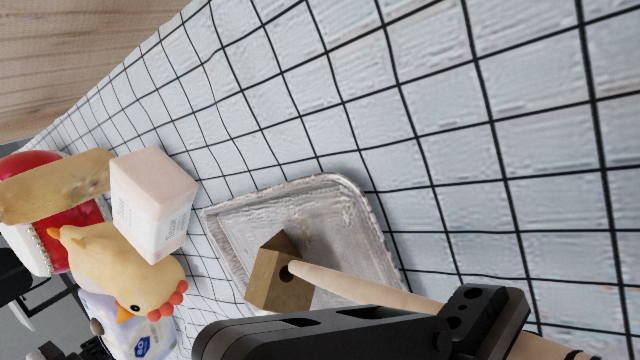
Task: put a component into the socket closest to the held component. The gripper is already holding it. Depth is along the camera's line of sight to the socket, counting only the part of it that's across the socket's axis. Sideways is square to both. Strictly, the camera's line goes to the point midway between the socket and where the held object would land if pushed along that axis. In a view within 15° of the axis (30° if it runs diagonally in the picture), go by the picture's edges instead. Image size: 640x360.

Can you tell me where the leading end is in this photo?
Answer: (293, 266)

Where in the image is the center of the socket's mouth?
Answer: (286, 273)

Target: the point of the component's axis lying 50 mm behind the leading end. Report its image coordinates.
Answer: (319, 276)

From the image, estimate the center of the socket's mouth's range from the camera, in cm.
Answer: 31.5 cm

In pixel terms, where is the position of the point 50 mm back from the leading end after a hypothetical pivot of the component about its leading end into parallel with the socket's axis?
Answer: (326, 275)

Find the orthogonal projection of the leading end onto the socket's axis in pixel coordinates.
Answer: (294, 276)

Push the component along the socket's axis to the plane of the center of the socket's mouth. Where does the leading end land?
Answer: (286, 264)

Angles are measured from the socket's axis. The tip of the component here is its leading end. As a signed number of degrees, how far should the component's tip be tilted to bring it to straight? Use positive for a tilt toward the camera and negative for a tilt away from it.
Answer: +6°

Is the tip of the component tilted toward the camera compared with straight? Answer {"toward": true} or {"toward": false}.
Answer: {"toward": false}

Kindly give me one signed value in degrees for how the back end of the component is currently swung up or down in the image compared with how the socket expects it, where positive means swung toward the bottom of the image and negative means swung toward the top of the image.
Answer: +2°

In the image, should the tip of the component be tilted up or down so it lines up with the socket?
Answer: down

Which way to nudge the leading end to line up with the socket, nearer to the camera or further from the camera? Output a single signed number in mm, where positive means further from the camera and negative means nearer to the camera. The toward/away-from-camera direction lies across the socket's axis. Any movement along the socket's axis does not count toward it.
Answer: 3.2

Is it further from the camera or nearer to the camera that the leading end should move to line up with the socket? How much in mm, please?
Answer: Further, 3.2 mm

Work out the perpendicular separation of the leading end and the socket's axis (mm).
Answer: 8.0 mm
